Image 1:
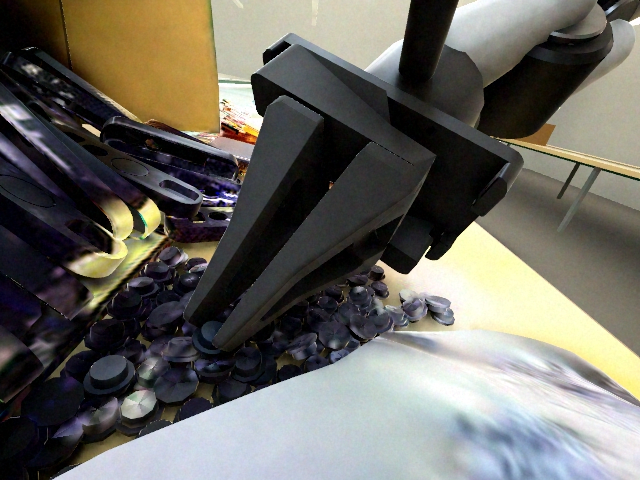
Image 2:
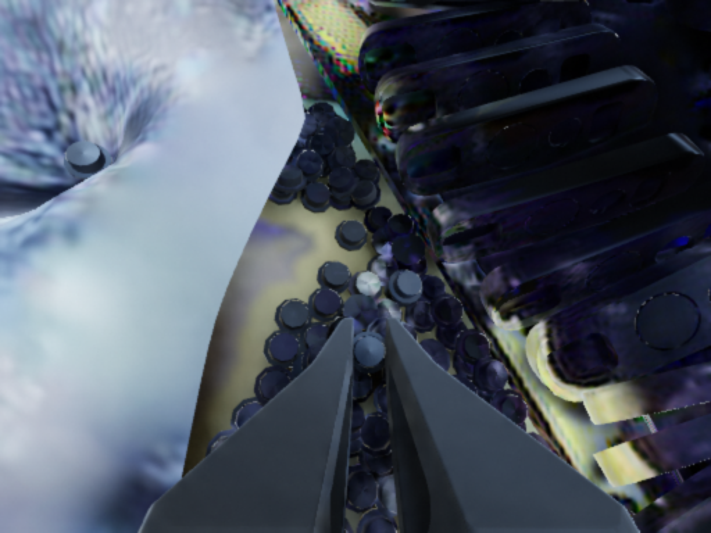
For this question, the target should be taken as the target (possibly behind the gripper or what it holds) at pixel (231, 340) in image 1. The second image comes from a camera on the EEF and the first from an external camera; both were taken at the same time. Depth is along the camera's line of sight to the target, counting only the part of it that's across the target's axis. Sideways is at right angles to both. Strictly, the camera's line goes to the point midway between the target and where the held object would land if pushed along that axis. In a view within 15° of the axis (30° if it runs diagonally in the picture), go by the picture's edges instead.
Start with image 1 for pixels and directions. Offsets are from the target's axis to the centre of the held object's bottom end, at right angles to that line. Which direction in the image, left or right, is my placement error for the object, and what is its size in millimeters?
Left, 7 mm

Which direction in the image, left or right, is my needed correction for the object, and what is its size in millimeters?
Right, 7 mm

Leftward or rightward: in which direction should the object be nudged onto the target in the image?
Rightward

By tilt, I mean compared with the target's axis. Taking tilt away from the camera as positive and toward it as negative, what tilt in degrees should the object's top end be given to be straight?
+4.8°

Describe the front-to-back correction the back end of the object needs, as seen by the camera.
Leaning away from the camera

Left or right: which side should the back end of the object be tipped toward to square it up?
Left

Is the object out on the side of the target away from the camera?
No

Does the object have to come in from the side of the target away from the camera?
No
